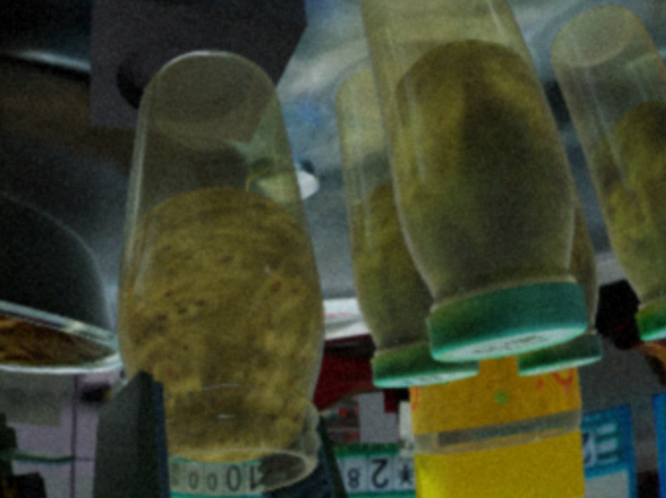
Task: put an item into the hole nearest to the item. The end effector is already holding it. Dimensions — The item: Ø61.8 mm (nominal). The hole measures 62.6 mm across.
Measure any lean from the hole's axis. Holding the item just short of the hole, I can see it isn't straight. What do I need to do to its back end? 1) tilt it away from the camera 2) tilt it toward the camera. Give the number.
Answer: 1

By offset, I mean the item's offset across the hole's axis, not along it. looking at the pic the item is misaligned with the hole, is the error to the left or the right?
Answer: to the right

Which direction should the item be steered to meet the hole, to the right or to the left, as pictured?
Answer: It should be steered to the left.

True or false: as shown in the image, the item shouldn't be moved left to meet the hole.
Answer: False
